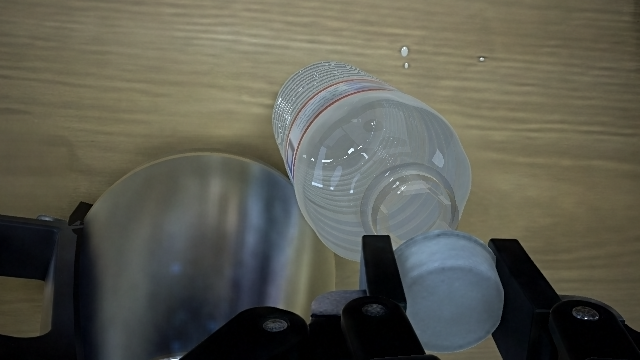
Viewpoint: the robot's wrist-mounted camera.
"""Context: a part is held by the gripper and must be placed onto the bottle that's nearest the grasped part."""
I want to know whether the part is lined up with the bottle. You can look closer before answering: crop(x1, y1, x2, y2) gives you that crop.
crop(330, 90, 600, 360)
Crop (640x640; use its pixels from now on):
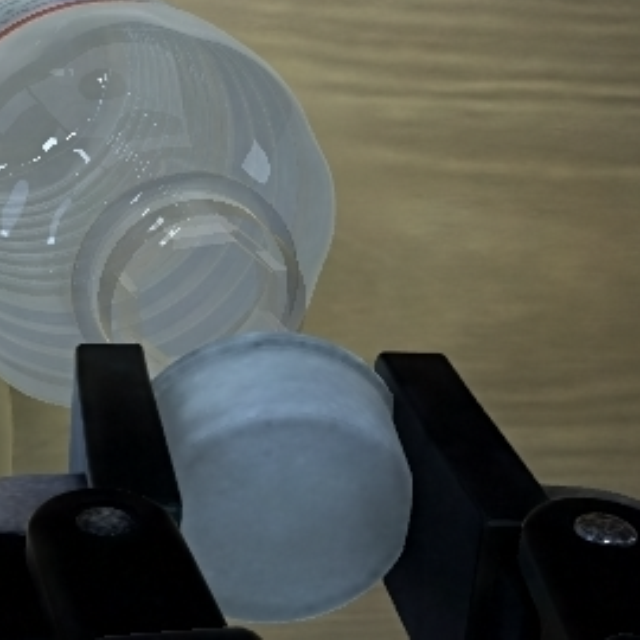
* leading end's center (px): (259, 448)
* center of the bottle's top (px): (209, 312)
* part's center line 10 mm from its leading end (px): (276, 510)
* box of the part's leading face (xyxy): [120, 330, 400, 558]
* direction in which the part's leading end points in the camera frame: [0.00, -0.47, 0.88]
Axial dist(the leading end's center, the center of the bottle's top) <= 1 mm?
no
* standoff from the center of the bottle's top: 36.6 mm
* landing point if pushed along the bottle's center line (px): (170, 331)
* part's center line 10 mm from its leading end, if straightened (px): (291, 490)
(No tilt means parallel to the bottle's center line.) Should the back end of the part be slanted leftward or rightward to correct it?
It should be slanted rightward.
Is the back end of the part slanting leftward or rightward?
It slants leftward.
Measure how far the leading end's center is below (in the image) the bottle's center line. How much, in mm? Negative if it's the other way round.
2.3
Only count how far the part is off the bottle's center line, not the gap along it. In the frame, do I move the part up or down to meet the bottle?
up
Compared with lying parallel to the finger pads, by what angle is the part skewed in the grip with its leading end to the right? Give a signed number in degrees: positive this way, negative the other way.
0
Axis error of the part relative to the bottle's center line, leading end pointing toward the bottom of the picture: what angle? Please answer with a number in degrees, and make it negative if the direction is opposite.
-13
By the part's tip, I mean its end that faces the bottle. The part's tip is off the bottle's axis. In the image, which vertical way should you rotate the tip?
Down
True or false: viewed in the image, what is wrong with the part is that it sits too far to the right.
False
